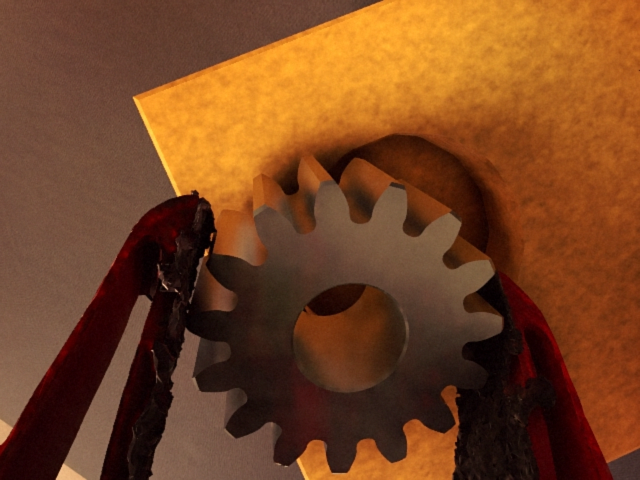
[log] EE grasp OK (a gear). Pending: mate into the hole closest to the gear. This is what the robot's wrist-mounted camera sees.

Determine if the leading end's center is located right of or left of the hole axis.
Left
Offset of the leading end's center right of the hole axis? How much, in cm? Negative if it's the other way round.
-1.68
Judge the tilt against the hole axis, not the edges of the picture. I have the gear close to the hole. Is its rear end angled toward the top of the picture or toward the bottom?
Bottom
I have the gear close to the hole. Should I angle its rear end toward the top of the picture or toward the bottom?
Top
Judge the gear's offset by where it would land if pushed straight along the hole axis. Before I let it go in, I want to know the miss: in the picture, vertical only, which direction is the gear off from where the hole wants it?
Down
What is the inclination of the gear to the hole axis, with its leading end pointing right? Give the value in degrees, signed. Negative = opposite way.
1
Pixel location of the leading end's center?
[325, 275]
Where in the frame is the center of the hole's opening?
[411, 254]
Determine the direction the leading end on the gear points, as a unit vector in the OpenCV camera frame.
[-0.12, -0.27, 0.96]
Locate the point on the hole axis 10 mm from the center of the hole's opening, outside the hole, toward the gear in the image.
[429, 266]
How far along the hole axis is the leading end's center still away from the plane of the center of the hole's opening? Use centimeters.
0.37 cm
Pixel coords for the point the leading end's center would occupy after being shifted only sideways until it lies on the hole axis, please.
[417, 258]
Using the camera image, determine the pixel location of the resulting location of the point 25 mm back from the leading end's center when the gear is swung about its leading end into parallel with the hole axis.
[355, 321]
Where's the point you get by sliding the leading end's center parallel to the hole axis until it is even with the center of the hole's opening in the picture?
[322, 270]
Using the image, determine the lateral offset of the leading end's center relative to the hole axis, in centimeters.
1.70 cm
